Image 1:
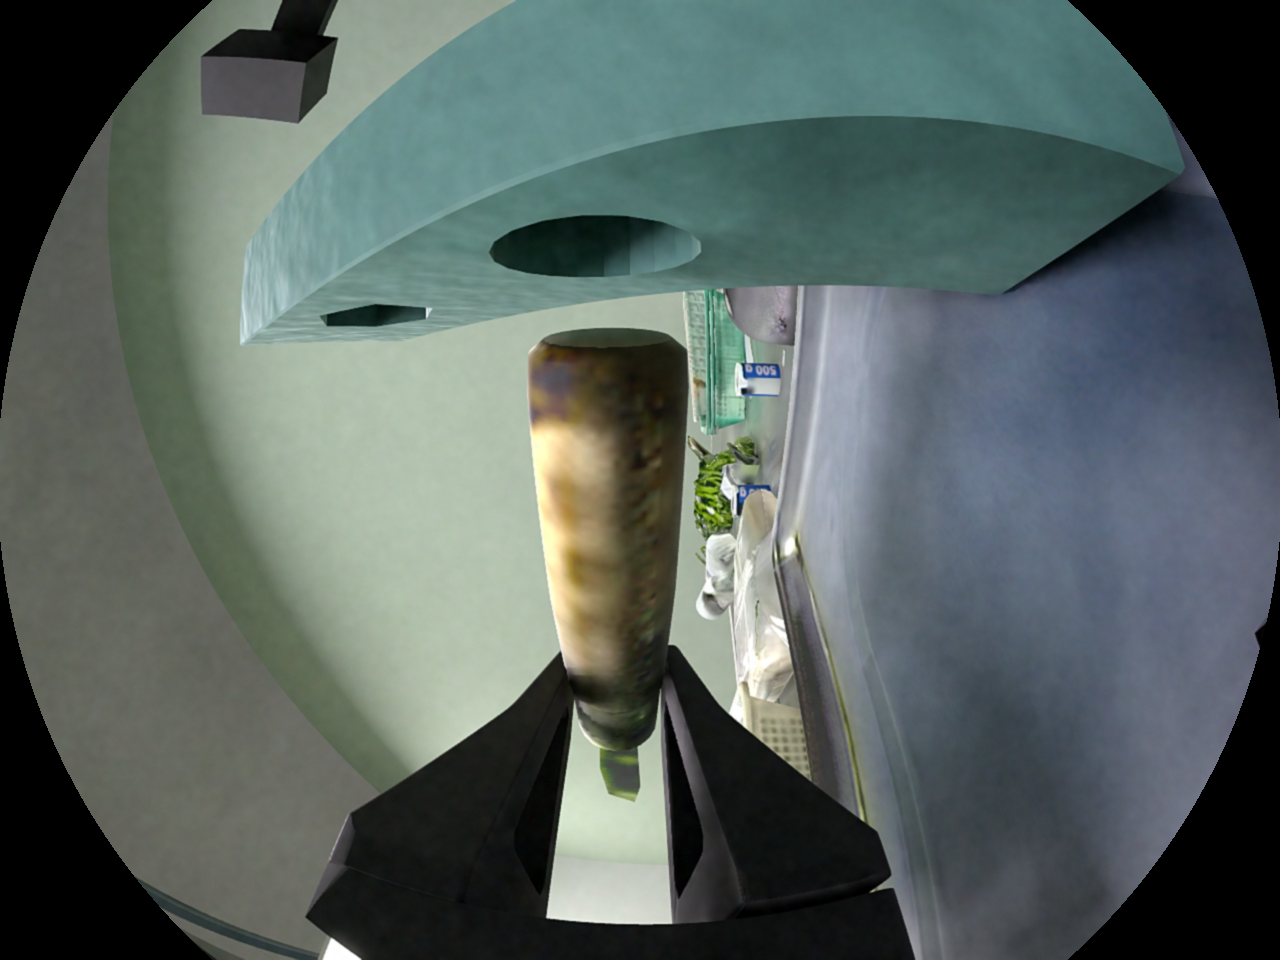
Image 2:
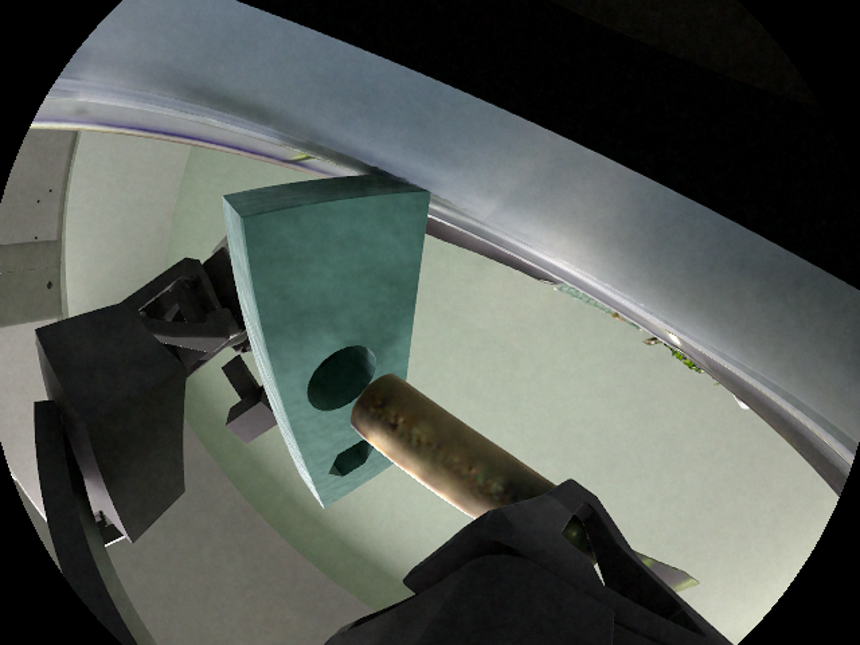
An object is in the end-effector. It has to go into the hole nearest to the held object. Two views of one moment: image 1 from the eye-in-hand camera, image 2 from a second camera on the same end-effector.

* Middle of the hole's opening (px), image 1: (595, 252)
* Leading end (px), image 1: (607, 336)
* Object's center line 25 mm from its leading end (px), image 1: (609, 479)
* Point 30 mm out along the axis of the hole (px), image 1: (599, 447)
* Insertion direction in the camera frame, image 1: [-0.02, -0.98, -0.21]
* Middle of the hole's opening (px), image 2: (343, 380)
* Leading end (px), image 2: (369, 397)
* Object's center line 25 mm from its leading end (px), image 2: (424, 439)
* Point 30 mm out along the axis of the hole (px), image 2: (392, 433)
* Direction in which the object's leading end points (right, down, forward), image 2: [-0.80, -0.52, 0.29]
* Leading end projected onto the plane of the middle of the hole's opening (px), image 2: (350, 376)
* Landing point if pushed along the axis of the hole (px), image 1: (606, 257)
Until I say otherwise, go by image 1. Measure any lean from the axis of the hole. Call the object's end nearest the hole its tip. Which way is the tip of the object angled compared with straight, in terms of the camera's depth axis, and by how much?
Toward the camera, 15°
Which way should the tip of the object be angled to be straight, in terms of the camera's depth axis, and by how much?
Away from the camera, 15°
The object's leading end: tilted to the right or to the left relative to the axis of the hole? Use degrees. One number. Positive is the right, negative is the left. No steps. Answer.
0
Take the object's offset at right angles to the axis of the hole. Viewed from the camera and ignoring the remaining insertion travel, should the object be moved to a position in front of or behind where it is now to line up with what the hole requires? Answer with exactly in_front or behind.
in_front
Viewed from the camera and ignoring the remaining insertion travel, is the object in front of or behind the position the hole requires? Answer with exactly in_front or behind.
behind
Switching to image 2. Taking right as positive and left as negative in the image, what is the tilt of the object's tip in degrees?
-8°
